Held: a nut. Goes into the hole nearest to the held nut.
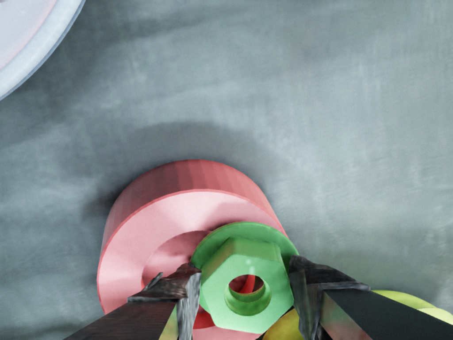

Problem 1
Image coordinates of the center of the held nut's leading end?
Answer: [245, 272]
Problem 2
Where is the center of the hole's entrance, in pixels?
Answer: [198, 281]
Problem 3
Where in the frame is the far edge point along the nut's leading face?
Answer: [255, 320]
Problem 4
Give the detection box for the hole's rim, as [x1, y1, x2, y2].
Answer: [141, 230, 255, 328]
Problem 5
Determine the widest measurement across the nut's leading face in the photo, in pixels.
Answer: 113 px
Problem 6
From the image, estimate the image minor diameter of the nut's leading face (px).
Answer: 100 px
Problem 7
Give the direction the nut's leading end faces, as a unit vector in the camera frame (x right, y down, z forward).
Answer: [-0.02, -0.30, 0.95]
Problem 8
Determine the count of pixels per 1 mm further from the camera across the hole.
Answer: 2.7
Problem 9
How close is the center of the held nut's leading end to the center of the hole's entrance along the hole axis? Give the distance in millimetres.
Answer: 4.6 mm
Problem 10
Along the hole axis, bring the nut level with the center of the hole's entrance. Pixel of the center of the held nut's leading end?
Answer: [242, 264]
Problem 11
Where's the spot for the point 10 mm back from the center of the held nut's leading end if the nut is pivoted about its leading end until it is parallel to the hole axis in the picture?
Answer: [251, 291]
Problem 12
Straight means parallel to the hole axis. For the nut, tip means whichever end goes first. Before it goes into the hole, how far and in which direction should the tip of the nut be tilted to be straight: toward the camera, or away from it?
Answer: 4.7° toward the camera
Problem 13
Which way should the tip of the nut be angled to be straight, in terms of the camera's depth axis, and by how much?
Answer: Toward the camera, 4.7°
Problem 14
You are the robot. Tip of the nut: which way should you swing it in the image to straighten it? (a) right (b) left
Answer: b
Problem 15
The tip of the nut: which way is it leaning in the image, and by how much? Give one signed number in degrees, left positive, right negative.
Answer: -6.5°
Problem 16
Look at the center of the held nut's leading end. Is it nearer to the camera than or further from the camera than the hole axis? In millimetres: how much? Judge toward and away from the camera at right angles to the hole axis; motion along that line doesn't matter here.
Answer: Nearer, 2.0 mm
